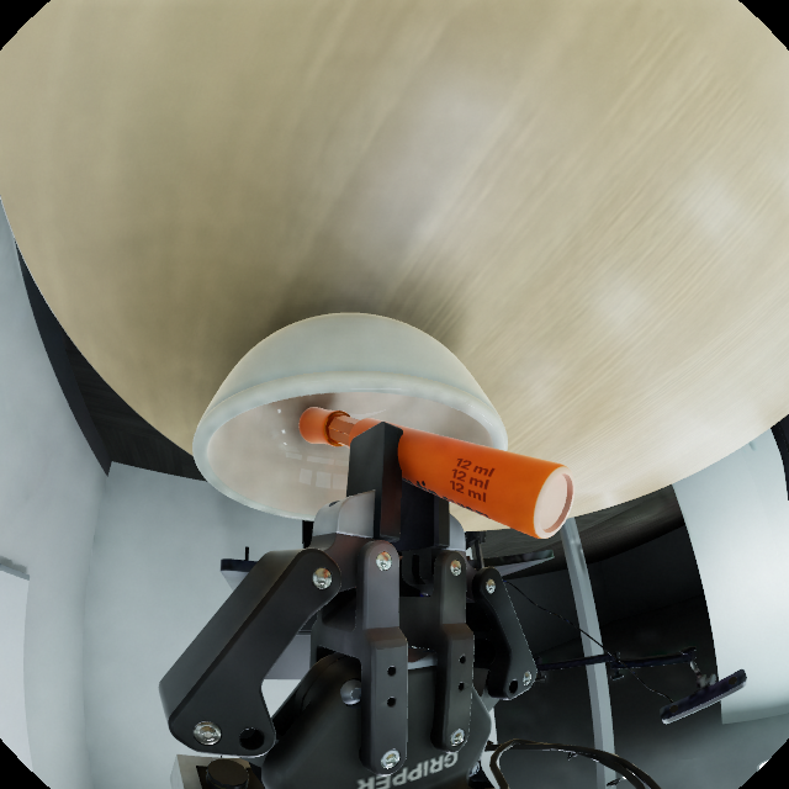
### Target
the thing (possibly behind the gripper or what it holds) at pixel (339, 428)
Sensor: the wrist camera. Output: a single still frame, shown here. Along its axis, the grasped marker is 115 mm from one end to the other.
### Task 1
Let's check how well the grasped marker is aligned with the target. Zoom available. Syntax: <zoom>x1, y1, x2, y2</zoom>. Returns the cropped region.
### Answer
<zoom>250, 360, 380, 490</zoom>
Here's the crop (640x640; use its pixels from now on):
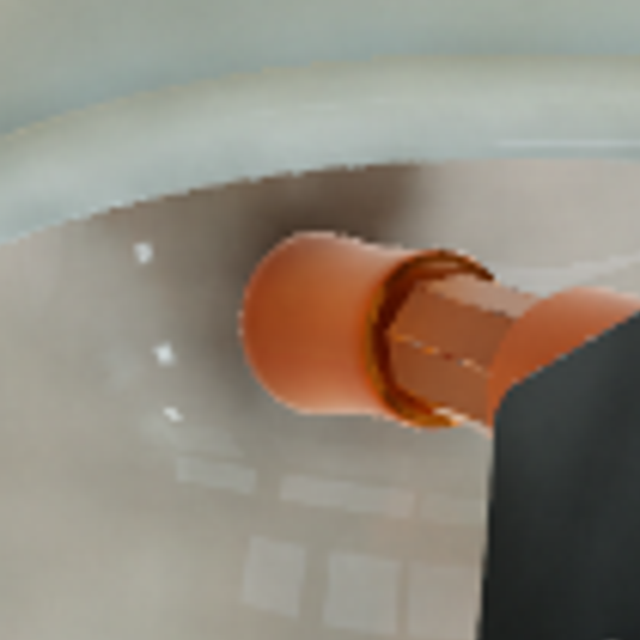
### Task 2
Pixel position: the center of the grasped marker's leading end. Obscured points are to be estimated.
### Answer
(449, 343)
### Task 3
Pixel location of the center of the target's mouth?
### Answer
(440, 339)
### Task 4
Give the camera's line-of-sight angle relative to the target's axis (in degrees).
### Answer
31 degrees
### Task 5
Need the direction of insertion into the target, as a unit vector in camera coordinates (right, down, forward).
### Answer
[-0.63, 0.01, 0.77]
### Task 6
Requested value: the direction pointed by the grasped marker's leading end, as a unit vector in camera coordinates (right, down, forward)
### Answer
[-0.54, -0.07, 0.84]
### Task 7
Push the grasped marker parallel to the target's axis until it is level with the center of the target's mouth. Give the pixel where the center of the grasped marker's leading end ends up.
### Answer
(440, 341)
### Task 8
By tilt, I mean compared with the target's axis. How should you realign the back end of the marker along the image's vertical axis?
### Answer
Tilt it up
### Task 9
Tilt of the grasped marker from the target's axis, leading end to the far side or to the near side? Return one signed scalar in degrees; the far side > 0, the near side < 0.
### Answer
6
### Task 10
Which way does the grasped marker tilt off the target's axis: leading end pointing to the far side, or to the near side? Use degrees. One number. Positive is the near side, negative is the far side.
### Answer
-6
